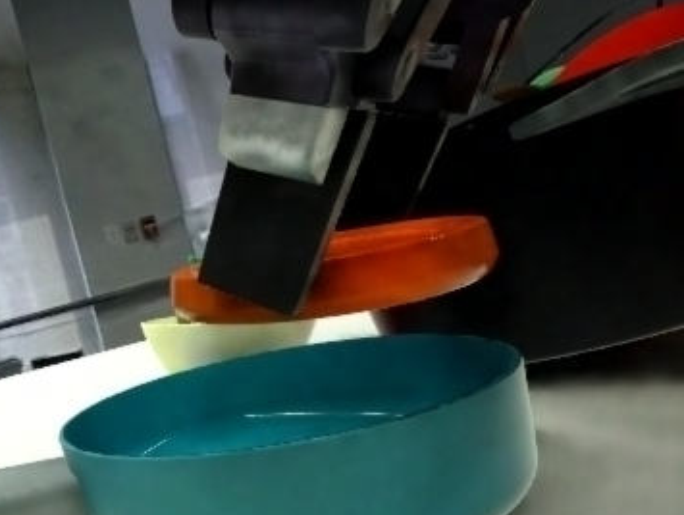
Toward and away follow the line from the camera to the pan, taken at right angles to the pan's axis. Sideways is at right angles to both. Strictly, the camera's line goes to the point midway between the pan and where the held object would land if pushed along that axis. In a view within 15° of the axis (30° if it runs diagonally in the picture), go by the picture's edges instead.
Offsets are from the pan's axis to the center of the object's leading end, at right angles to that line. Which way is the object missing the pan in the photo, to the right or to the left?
It's missing it to the right.
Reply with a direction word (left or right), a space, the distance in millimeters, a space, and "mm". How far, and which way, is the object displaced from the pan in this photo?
right 20.2 mm
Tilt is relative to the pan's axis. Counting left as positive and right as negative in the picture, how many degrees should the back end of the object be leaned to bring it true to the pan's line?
4°
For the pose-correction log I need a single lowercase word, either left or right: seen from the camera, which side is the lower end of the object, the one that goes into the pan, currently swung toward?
left
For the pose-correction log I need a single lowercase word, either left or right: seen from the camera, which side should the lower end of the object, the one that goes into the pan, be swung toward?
right
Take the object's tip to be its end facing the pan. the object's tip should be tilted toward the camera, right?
yes
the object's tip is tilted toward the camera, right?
no
